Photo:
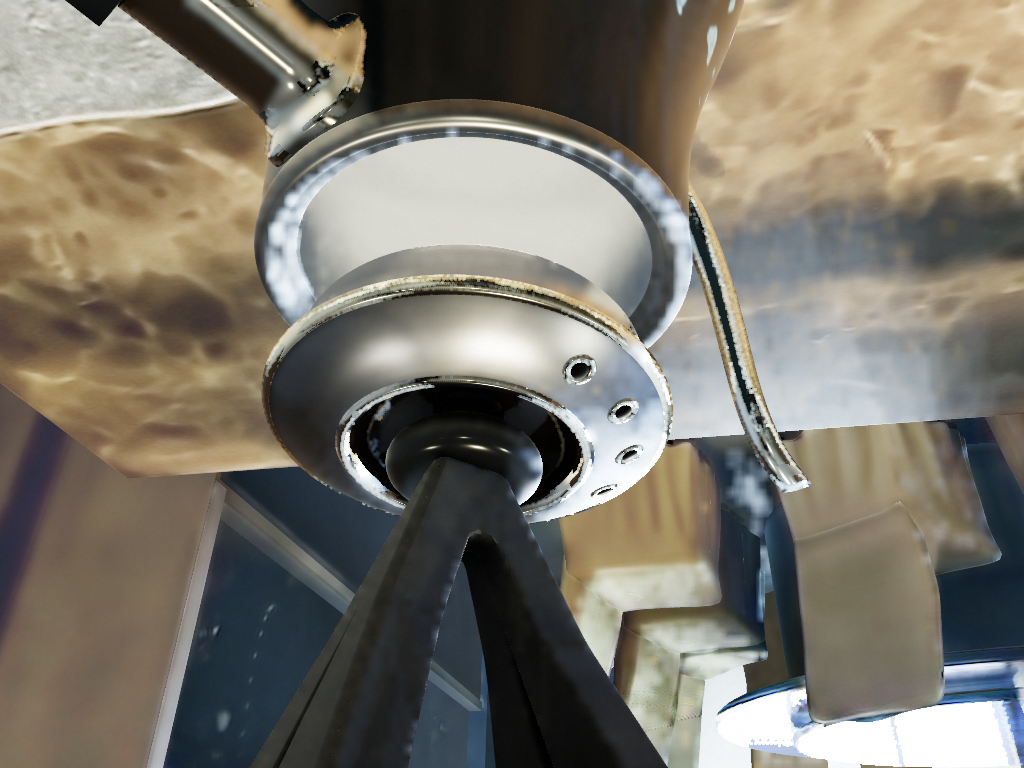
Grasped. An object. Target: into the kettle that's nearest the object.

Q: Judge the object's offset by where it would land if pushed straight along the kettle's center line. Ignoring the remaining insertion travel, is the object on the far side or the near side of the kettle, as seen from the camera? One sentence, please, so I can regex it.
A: It is on the far side.
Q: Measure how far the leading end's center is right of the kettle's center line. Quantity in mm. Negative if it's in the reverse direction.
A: 0.6
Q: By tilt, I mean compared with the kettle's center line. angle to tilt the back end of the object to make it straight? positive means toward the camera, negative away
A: -6°
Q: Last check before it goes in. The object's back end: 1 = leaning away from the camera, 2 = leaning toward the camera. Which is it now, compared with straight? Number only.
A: 2
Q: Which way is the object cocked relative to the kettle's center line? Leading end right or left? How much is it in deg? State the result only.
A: Right, 1°
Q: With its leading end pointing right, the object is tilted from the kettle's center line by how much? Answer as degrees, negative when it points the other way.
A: 1
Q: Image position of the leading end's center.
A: (472, 369)
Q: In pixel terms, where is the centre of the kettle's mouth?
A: (474, 291)
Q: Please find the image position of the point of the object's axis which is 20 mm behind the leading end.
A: (465, 449)
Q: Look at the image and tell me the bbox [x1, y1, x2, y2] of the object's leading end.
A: [301, 240, 643, 461]
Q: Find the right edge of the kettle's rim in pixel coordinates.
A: (669, 303)
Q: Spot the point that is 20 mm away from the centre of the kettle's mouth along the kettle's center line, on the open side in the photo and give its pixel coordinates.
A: (469, 370)
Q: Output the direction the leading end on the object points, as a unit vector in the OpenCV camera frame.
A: [0.03, -0.78, 0.62]
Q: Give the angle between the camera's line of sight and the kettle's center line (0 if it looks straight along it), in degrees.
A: 51°
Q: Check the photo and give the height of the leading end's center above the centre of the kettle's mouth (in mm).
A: 16.6 mm
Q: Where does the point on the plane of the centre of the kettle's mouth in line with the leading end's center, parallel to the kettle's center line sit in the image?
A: (475, 306)
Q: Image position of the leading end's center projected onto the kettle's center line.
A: (470, 355)
